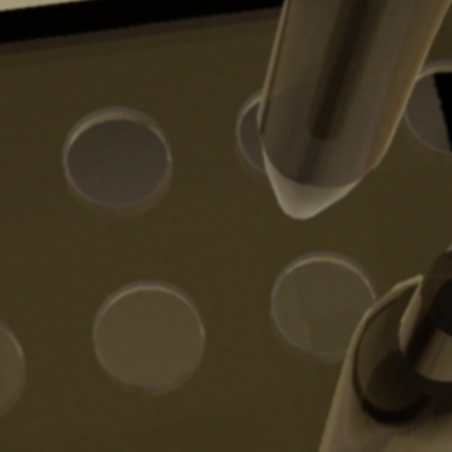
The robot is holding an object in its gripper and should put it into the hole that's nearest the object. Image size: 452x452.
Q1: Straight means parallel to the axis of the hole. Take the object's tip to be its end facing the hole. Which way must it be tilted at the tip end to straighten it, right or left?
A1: right
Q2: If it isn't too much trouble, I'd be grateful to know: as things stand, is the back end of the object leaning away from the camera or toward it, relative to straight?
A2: Away
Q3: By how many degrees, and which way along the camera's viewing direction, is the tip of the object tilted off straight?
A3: 2° toward the camera
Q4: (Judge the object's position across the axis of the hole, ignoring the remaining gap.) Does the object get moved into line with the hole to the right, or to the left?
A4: right
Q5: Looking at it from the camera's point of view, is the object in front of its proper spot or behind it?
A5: front
